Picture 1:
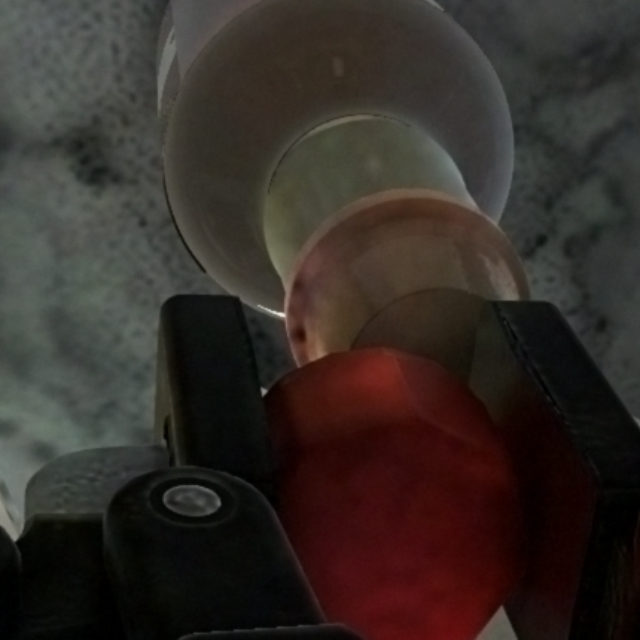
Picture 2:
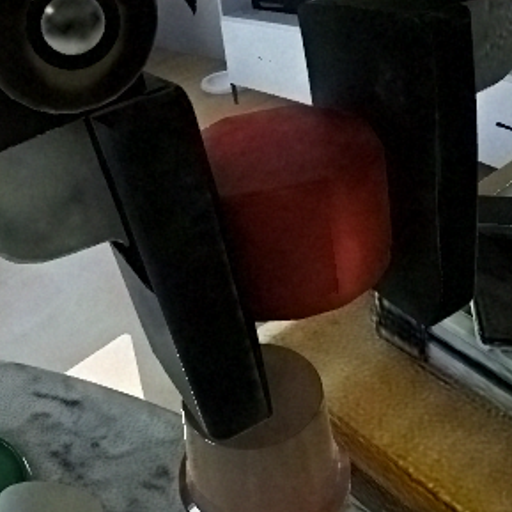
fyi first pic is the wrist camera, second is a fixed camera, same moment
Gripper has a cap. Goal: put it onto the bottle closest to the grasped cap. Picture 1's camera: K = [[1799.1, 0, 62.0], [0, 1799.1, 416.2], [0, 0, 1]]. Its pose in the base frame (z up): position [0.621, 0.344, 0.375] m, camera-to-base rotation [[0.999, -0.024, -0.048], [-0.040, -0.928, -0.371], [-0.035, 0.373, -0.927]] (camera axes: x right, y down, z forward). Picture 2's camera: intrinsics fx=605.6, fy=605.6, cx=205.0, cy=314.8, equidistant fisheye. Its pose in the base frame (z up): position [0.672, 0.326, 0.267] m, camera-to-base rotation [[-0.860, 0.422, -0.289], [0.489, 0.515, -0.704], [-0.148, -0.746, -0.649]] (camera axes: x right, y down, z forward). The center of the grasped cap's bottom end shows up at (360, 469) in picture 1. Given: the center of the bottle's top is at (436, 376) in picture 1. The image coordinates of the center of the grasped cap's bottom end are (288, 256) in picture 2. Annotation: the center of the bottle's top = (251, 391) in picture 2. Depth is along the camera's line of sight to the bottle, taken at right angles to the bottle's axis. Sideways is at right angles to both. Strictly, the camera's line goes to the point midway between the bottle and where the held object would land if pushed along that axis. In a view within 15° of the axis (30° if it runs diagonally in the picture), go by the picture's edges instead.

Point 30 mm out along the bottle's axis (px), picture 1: (494, 504)
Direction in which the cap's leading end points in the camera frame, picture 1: [-0.01, -0.46, 0.89]
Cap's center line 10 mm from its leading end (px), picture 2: (274, 181)
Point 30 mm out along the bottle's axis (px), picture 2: (219, 181)
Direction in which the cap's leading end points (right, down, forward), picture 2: [0.23, 0.77, 0.59]
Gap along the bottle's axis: 15.0 mm
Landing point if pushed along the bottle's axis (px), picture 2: (295, 346)
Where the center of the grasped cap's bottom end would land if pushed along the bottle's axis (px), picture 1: (342, 409)

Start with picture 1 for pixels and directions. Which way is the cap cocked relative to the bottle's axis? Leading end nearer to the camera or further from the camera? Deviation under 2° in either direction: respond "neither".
Nearer

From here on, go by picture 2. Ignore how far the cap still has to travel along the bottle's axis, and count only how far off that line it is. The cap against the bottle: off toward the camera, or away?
away

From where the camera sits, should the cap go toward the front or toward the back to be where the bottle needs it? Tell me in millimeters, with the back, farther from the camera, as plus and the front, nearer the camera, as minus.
-7.3 mm
